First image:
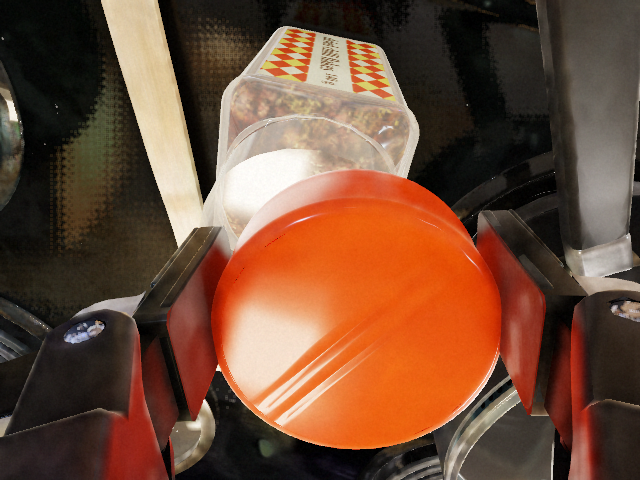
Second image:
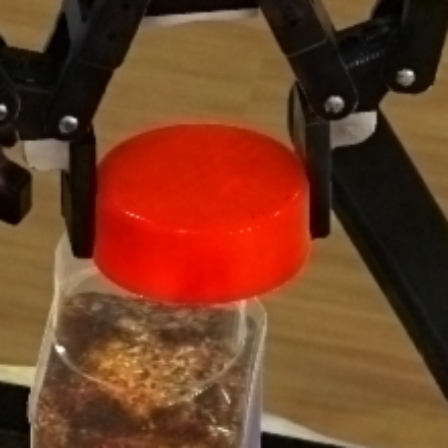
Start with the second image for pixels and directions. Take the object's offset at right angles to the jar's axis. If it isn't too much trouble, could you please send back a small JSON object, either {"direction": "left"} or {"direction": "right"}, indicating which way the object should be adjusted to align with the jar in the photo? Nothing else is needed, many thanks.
{"direction": "left"}

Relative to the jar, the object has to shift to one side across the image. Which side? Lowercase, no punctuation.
left

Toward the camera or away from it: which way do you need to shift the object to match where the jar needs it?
Away

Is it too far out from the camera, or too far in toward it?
Too far in toward the camera, 4.2 mm.

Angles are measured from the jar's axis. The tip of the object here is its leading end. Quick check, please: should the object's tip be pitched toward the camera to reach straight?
No

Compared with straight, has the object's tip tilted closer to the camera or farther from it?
Closer to the camera.

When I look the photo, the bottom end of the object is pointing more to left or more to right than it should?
right
